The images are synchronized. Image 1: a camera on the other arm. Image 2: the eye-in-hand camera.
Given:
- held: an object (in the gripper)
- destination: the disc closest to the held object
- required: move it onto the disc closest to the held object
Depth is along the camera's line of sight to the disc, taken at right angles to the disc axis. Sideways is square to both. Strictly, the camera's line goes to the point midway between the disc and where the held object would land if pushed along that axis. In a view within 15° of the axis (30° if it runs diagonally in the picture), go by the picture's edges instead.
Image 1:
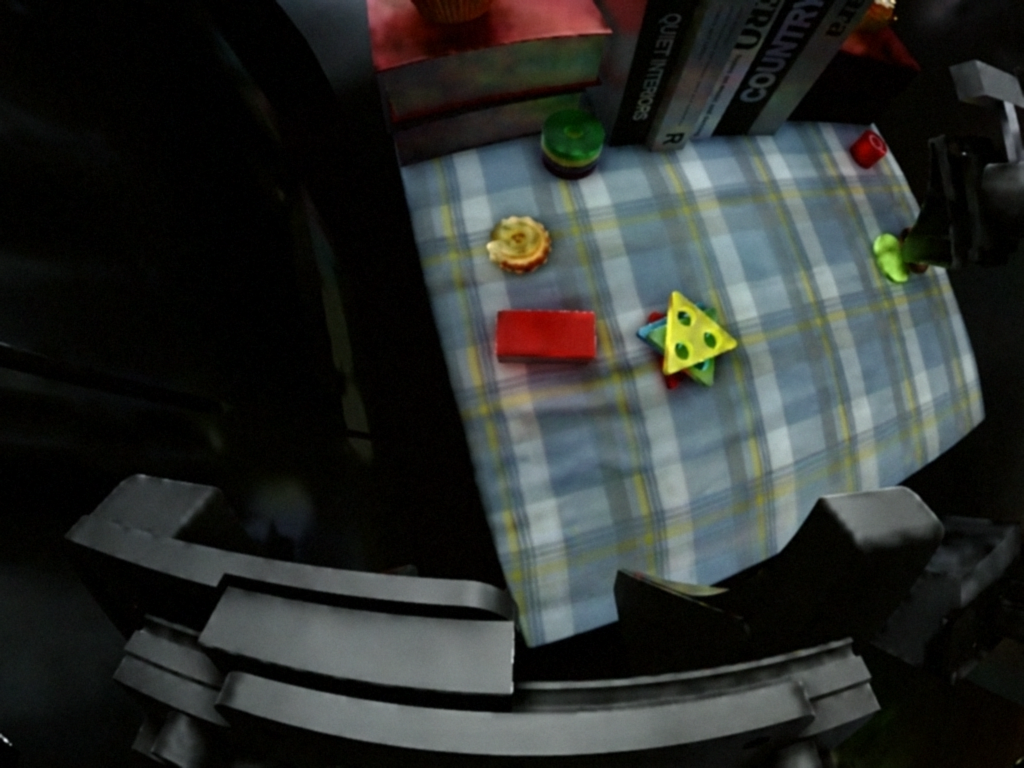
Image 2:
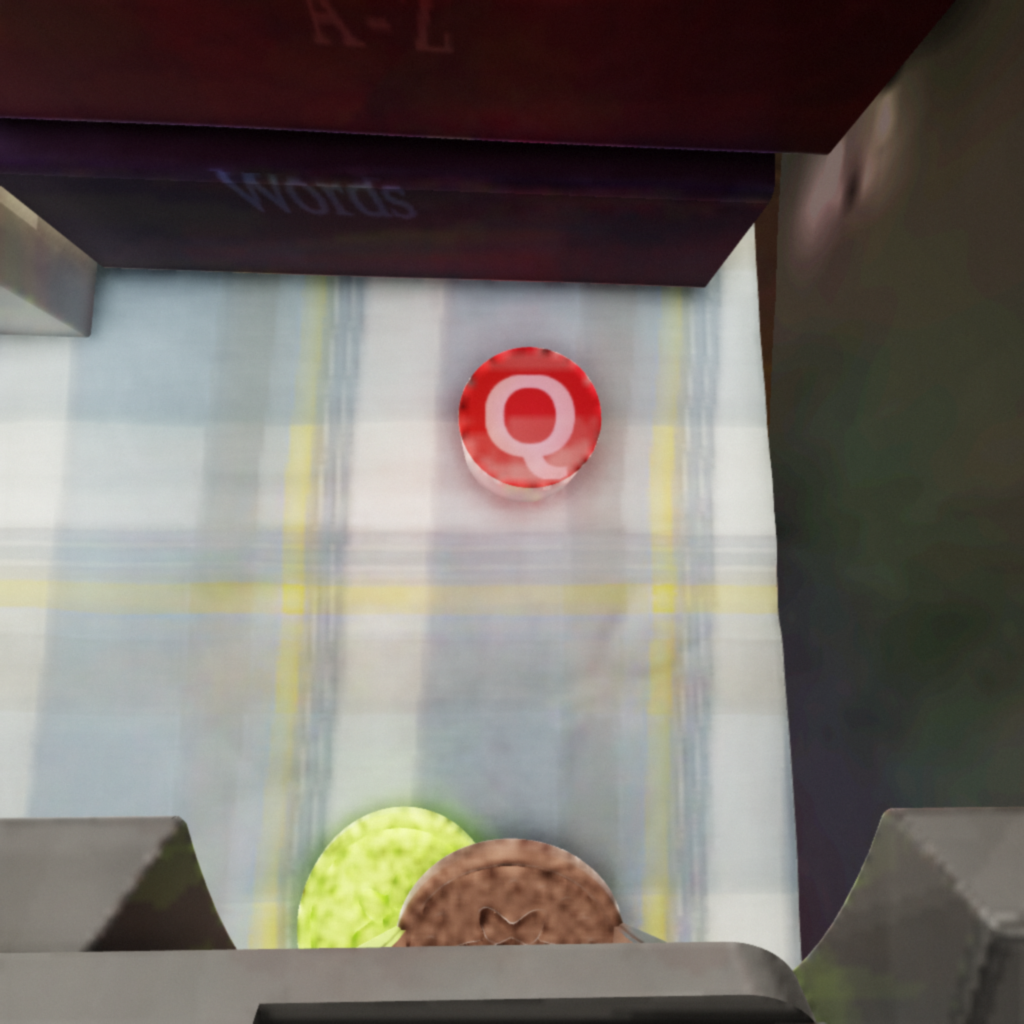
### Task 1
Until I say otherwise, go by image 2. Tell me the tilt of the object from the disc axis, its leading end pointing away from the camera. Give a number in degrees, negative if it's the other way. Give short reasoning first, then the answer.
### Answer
If it were straight, the object would be seen about 27° from end-on
It's seen about 39° from end-on
Its rear end leans 39 - 27 = 12° further from the camera, so its leading end points nearer to the camera
So: -12

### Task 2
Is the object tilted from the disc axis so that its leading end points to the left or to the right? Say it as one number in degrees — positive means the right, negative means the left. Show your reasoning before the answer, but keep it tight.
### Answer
Leading end at [509, 932]
10 mm back along its center line: [511, 970]
If it were straight, that would be at [511, 959]
The difference has a component of 1.5 px to the right
At about 5.05 px/mm, that's 1.5 / 5.05 = 0.3 mm
Its rear end leans asin(0.3 / 10) = 2° that way, so its leading end points to the left
So: -2

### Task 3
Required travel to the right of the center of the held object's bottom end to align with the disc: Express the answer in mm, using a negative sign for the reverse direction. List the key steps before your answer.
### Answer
Leading end at [509, 932], disc at [394, 924]
Gap along the axis ≈ 6.8 mm
Pushed straight on, it lands at [509, 916]
Its miss has a component of 112.7 px to the right
Scale that way ≈ 4.51 px/mm
Offset = 112.7 / 4.51 = 25.0 mm
So: -25.0

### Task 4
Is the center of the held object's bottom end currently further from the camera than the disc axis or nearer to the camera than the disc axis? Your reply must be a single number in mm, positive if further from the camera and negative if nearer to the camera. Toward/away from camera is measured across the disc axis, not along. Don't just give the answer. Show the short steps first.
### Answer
Image 2: leading end at [509, 932], disc at [394, 924]
Image 1: leading end at [912, 250], disc at [894, 257]
Let g be the gap along the axis, d the offset away from image 2's camera, and s the offset to the right in image 2
s ≈ 25.0 mm
In image 2 it looks -3.8 mm out along the axis: 0.45 g + 0.88 d - 0.14 s = -3.8
In image 1 it looks 20.7 mm out along the axis: 0.79 g - 0.17 d + 0.59 s = 20.7
Solving: g = 6.7 mm, d = -3.8 mm
So: -3.8

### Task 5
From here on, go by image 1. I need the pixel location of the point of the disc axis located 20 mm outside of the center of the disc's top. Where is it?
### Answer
[908, 249]

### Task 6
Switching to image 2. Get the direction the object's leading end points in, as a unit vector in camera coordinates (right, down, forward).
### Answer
[-0.04, -0.11, 0.99]

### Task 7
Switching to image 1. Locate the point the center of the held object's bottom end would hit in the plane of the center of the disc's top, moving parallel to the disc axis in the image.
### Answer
[908, 253]

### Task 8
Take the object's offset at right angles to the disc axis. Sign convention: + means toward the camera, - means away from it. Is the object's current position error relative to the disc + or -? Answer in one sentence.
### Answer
The error is -.
